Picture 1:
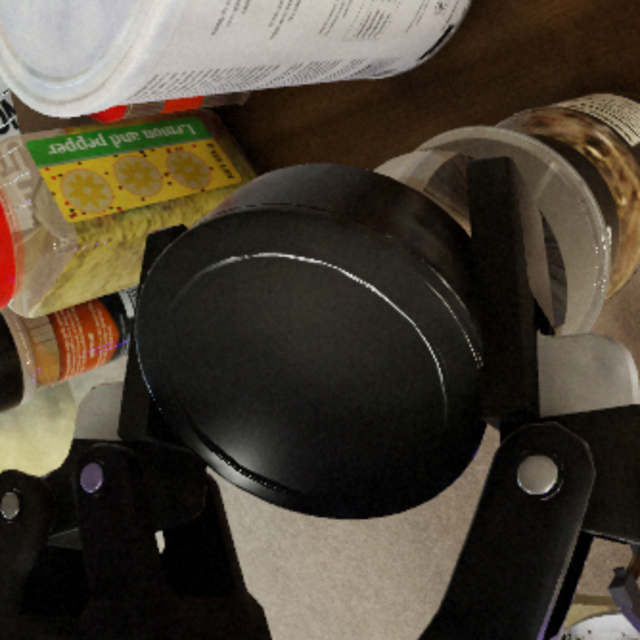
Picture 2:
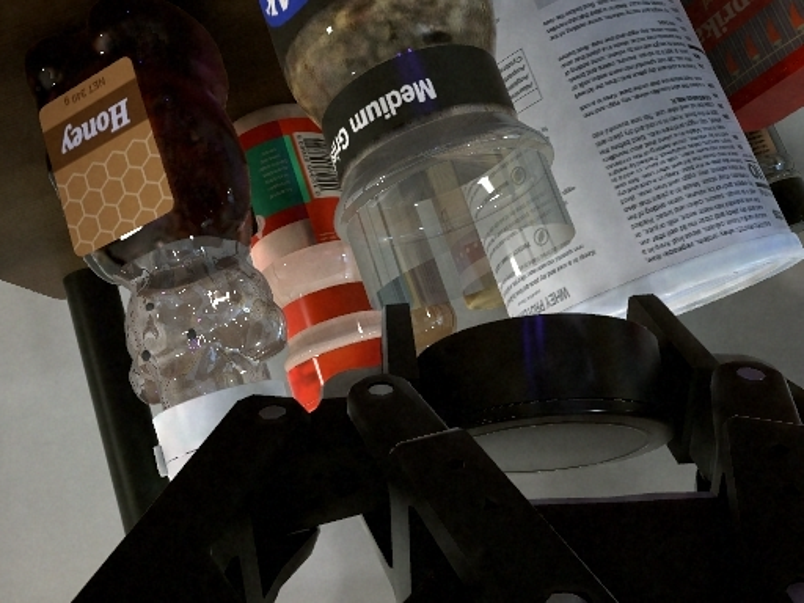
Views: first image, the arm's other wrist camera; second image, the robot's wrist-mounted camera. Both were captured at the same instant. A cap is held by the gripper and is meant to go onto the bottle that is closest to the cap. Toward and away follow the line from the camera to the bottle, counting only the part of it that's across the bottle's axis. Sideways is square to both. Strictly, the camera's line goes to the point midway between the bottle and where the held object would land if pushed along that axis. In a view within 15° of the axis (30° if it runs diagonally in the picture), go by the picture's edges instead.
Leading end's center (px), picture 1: (339, 319)
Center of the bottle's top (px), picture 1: (481, 256)
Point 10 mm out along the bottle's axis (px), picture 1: (459, 271)
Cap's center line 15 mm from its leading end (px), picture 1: (306, 372)
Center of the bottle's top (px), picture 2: (446, 202)
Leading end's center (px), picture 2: (532, 362)
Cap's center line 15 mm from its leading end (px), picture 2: (541, 429)
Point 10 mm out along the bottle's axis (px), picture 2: (461, 242)
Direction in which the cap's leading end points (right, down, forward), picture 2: [-0.04, -0.90, 0.43]
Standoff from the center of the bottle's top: 40.1 mm
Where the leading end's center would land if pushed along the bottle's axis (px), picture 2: (469, 196)
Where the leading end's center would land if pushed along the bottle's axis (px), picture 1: (456, 254)
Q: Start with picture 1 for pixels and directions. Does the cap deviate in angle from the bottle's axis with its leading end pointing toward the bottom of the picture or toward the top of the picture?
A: Up
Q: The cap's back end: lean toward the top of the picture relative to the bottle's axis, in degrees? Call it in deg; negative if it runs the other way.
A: -17
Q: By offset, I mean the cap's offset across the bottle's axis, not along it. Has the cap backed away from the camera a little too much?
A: Yes
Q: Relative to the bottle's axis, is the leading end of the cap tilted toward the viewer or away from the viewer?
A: Away
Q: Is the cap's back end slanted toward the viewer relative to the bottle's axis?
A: Yes
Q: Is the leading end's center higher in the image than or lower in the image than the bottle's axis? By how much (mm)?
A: Higher, 3.1 mm
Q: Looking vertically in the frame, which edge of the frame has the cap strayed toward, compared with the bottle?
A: The top edge
